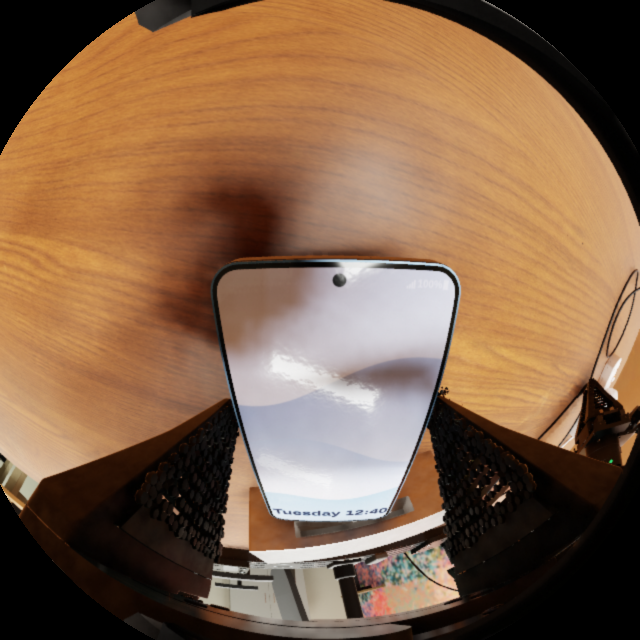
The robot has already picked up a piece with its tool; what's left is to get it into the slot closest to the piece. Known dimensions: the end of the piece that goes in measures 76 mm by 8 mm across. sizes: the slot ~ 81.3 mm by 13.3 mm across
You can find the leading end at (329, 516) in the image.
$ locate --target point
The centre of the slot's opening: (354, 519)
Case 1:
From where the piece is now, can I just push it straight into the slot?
Not yet. Tilt the piece's tail end 6° left and 2° to the near side, pivoting on its leading end. Twist it 9° counterclockwise, as seen from its tail end. Move the piece 16.7 mm right and 2.5 mm to the near side. Then push it straight in.
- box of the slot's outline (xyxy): [293, 495, 414, 537]
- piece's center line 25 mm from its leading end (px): (330, 501)
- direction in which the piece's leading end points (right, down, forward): [0.00, 0.93, 0.37]
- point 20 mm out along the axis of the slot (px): (355, 509)
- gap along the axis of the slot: 4.4 mm
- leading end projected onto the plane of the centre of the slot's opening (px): (329, 518)
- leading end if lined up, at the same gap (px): (355, 517)
